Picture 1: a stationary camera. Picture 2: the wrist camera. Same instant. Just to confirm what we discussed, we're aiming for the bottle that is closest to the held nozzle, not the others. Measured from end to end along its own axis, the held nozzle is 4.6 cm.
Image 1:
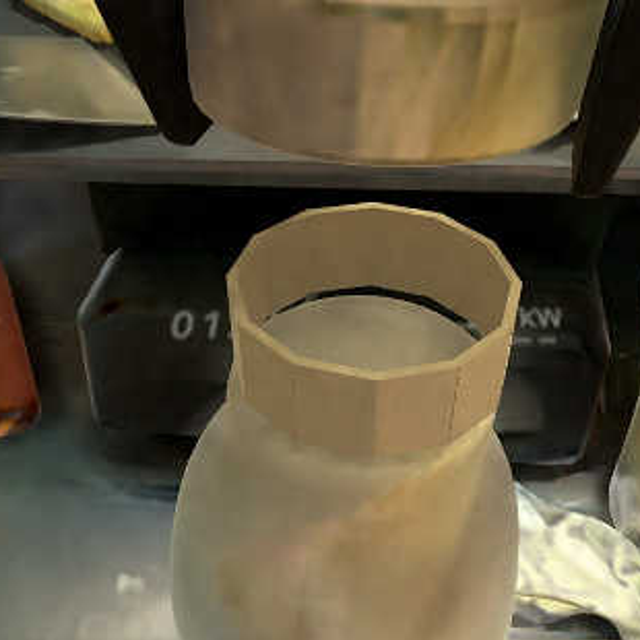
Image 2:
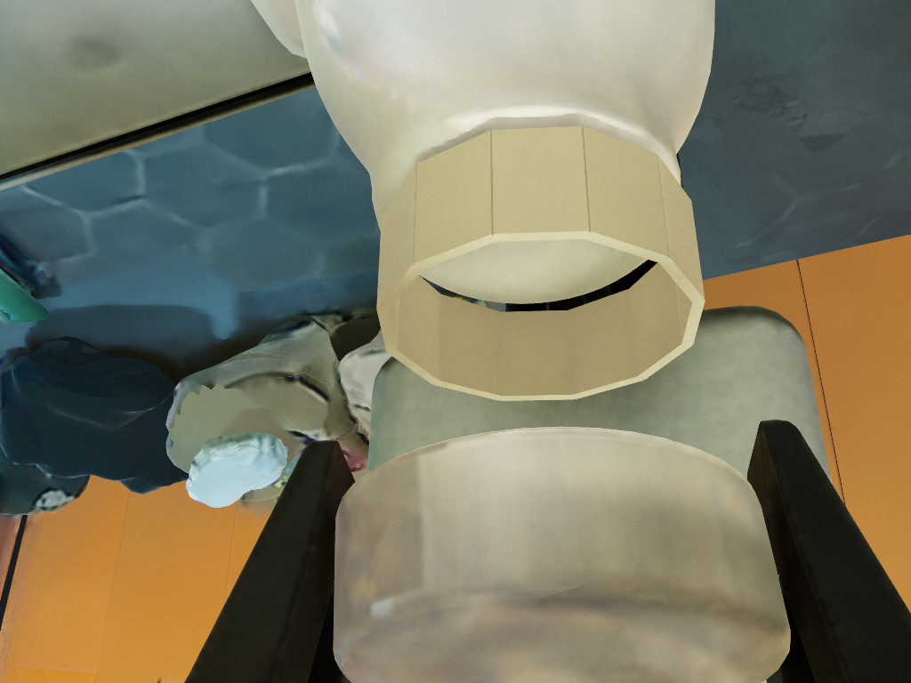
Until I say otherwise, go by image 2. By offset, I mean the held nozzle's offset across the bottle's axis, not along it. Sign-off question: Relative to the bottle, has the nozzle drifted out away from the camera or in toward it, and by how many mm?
In toward the camera, 2.7 mm
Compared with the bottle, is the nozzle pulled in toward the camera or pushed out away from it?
Pulled in
